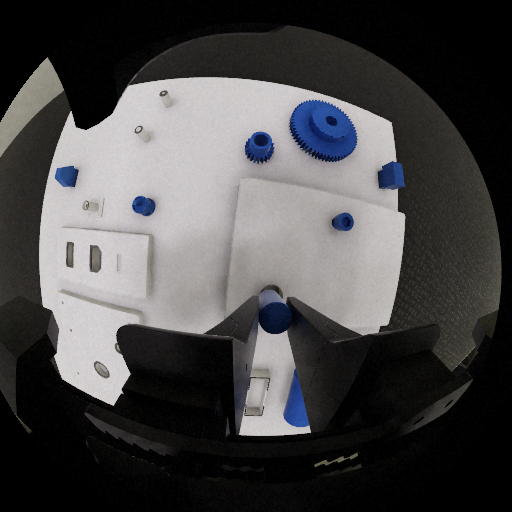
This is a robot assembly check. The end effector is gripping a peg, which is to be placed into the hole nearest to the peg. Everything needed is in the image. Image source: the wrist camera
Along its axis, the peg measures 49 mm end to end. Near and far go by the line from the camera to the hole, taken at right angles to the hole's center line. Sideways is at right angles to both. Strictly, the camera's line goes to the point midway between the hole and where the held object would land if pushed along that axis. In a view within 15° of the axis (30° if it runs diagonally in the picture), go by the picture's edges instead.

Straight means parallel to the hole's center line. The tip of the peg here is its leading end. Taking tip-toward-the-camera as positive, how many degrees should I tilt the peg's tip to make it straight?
8 degrees
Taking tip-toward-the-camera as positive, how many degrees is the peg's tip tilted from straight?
-8 degrees
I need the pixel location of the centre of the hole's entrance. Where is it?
(271, 296)
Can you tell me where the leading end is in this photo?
(268, 300)
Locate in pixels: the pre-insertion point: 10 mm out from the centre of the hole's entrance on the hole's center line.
(273, 300)
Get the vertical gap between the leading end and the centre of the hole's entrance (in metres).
0.0021 m
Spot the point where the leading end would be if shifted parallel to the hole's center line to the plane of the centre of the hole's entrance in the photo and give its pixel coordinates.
(268, 299)
